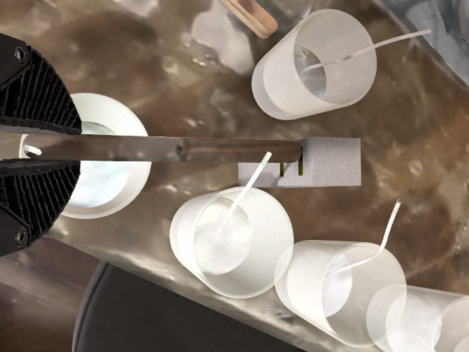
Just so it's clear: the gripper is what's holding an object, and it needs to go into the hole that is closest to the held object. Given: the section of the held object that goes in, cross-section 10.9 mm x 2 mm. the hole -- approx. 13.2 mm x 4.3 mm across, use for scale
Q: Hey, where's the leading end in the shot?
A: [301, 151]
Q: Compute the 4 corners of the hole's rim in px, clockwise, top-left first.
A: [298, 148], [302, 147], [302, 174], [298, 174]
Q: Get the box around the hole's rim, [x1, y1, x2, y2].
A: [298, 147, 302, 174]
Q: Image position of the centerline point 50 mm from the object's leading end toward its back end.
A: [202, 149]
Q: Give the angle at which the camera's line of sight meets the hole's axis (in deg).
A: 63°
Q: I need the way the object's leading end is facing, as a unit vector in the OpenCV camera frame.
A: [0.93, 0.00, 0.36]
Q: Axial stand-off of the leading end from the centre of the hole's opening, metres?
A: 0.0014 m
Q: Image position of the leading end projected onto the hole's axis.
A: [297, 161]
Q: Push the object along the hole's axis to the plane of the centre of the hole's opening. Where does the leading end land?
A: [303, 151]
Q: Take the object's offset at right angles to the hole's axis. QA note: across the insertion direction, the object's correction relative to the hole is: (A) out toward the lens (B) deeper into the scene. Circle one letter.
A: B
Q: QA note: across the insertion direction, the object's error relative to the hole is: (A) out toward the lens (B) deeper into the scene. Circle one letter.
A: A
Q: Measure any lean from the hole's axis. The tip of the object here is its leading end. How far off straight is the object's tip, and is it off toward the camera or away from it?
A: 2°, away from the camera
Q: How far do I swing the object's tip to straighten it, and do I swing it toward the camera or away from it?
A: 2°, toward the camera
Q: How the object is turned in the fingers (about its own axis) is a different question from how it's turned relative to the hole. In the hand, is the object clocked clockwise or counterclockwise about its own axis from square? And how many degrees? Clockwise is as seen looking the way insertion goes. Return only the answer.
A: clockwise, 1°
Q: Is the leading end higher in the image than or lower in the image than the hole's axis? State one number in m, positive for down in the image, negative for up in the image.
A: -0.0046
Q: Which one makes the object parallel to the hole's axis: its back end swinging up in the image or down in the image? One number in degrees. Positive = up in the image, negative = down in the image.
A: 0
